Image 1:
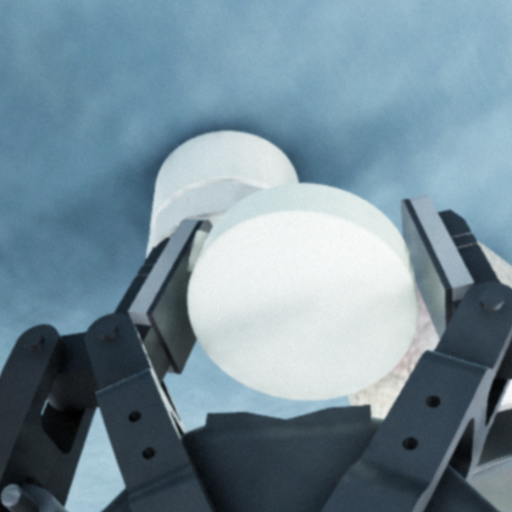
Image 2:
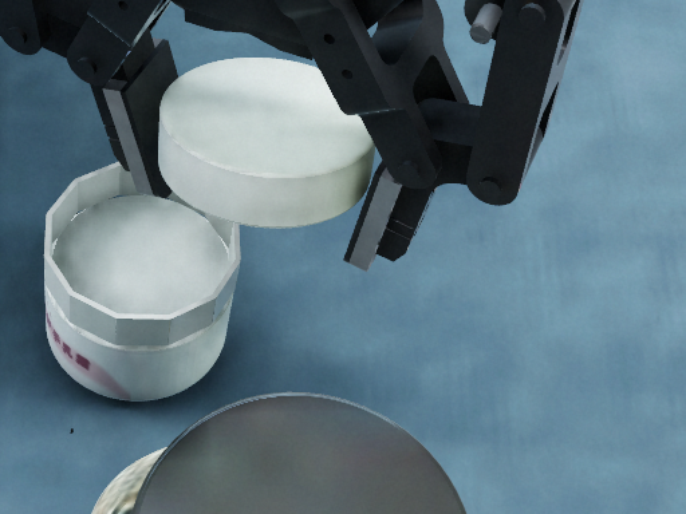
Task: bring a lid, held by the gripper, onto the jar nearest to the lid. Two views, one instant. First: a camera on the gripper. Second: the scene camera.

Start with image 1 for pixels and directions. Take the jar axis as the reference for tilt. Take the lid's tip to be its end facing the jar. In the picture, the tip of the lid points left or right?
right

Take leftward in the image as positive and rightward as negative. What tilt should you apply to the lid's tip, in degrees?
10°

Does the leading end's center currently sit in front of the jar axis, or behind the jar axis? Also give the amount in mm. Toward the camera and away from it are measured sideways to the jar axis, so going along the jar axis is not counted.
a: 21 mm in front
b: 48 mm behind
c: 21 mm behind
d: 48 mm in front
a

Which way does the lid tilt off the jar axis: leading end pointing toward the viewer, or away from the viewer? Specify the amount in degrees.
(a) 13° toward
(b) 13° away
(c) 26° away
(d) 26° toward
b

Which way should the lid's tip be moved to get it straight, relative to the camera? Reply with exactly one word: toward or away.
toward
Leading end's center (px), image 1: x=306, y=280
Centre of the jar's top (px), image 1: x=230, y=276
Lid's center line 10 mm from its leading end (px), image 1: x=303, y=302
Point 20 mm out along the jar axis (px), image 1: x=232, y=326
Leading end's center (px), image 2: x=265, y=165
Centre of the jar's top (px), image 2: x=143, y=237
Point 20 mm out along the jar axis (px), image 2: x=147, y=190
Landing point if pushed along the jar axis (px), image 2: x=253, y=225
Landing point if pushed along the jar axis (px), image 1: x=295, y=215
